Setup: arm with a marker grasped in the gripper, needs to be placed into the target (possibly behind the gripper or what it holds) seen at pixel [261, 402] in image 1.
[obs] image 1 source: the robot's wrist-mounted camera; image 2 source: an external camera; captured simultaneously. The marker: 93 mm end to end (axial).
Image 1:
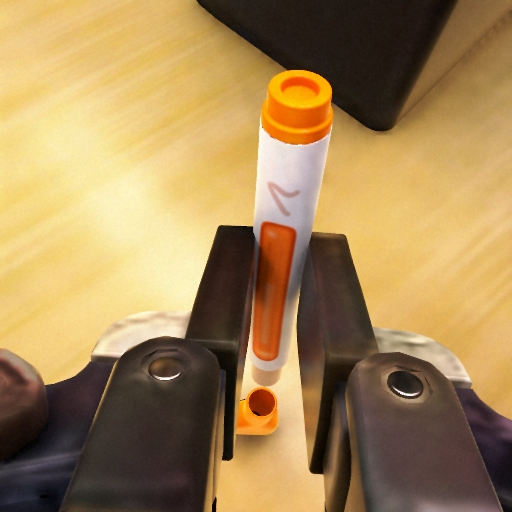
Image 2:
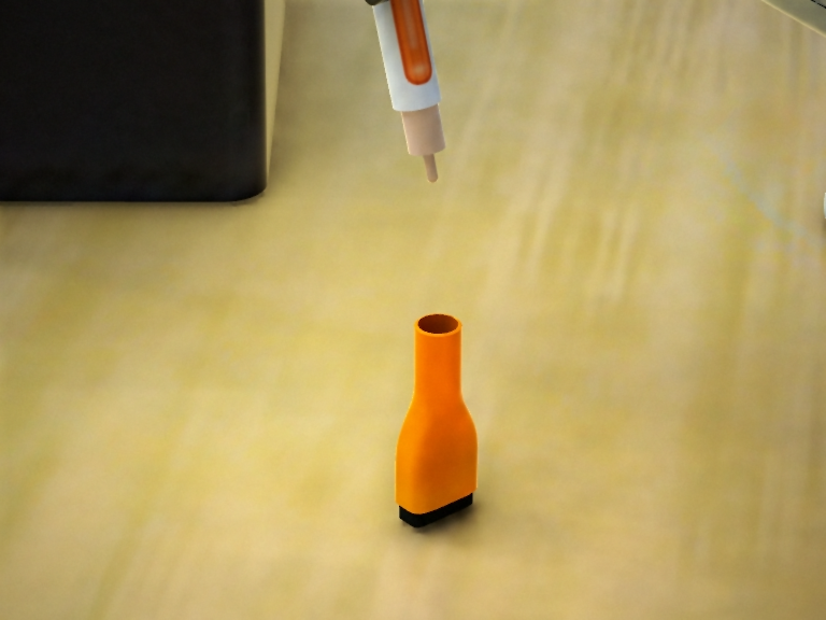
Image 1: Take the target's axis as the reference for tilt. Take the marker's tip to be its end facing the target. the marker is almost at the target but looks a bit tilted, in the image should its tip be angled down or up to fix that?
its tip should be angled up.
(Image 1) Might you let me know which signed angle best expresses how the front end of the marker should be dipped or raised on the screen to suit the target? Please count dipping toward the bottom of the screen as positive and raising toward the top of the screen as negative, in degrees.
-13°
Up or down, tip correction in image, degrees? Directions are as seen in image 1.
Up 13°
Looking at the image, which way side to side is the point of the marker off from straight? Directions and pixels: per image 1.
Right
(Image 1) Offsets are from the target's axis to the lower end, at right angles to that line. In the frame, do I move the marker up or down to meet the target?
up
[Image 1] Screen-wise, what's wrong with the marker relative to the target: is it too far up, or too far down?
It's too far down on the screen.
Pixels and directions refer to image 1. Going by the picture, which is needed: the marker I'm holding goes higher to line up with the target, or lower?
higher
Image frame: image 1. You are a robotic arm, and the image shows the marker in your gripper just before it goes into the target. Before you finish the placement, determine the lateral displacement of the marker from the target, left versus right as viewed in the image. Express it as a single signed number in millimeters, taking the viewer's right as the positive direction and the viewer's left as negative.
-2.8 mm
